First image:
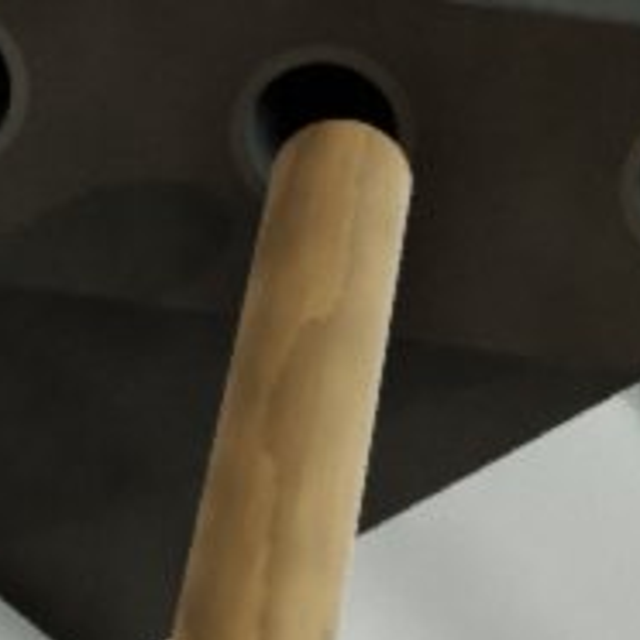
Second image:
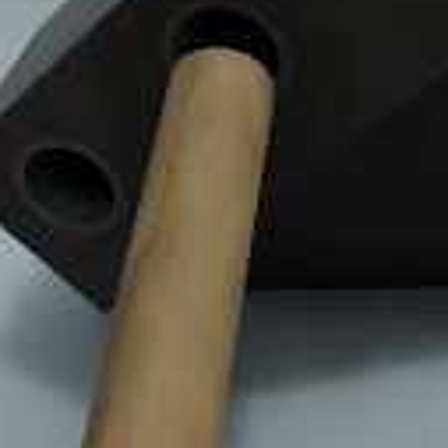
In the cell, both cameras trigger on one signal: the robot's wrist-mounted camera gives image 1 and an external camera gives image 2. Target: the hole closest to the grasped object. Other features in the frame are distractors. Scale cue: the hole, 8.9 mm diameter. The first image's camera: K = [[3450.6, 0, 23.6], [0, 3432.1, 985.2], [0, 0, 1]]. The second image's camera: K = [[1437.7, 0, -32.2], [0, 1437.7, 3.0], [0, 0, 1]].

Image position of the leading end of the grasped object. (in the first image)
[343, 170]
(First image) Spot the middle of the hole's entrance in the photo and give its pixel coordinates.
[322, 135]
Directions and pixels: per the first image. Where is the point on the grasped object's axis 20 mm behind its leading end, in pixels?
[306, 364]
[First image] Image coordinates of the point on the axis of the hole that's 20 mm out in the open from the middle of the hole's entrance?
[281, 267]
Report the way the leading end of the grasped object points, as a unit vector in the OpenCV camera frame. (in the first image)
[0.16, -0.69, 0.71]
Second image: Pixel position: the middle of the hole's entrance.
[225, 54]
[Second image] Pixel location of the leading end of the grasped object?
[223, 77]
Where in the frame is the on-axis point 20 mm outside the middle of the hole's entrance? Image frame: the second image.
[148, 211]
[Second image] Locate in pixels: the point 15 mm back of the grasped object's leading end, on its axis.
[195, 217]
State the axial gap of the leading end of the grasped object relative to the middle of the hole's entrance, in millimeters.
4.8
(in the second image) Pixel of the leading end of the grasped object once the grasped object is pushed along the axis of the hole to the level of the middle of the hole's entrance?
[240, 43]
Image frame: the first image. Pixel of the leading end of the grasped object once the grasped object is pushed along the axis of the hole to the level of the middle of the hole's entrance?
[351, 140]
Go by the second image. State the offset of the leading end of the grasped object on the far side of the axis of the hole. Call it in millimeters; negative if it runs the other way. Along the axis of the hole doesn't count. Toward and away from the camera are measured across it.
-1.6
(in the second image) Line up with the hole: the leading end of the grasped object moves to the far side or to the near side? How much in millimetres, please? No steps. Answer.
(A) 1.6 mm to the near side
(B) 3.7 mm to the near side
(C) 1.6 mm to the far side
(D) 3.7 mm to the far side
C
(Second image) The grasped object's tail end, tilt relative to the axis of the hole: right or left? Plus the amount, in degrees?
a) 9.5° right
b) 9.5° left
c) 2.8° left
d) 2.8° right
a
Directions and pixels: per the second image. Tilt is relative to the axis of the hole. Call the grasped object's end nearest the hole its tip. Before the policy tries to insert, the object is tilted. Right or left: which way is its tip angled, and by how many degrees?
Left, 9.5 degrees
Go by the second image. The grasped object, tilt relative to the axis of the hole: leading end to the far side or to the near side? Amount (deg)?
1.7° to the near side
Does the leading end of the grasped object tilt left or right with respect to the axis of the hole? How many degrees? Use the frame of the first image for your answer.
3.0° left
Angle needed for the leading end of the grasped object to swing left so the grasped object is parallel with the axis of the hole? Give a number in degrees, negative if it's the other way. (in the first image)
-3.0
